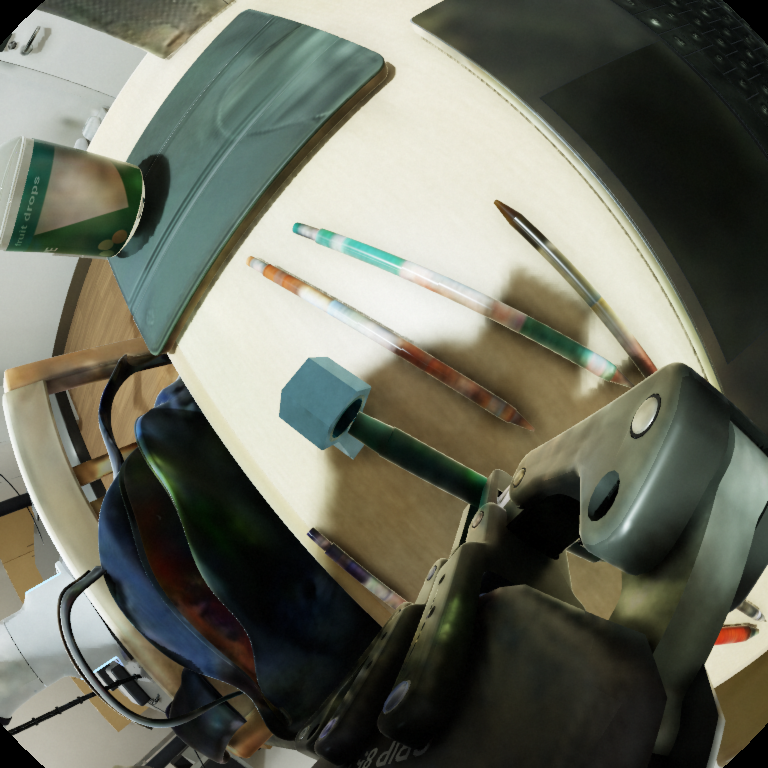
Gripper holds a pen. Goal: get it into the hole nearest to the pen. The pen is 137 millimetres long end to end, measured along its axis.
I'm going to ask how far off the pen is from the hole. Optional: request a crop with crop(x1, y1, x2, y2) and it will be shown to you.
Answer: crop(280, 360, 470, 550)
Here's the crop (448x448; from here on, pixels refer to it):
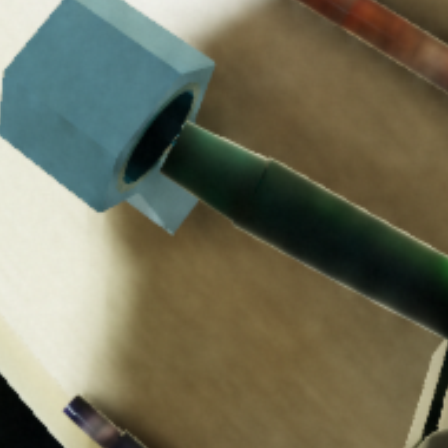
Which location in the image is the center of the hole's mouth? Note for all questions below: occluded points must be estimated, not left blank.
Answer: (159, 137)
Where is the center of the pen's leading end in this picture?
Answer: (171, 145)
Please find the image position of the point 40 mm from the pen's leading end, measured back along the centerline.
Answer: (396, 271)
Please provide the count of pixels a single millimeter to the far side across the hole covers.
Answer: 1.6
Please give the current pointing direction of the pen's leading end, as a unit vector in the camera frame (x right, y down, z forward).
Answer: [-0.87, -0.50, -0.02]
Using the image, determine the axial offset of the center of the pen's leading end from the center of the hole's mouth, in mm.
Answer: 2 mm
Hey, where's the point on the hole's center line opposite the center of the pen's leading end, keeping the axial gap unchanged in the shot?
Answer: (168, 144)
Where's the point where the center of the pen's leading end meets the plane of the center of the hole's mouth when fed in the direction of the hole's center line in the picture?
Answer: (162, 139)
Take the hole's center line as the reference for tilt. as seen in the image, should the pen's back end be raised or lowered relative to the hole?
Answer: it should be lowered.
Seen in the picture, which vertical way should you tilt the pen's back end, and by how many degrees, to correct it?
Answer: Down, 6°
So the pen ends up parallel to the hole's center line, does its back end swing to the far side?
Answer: no
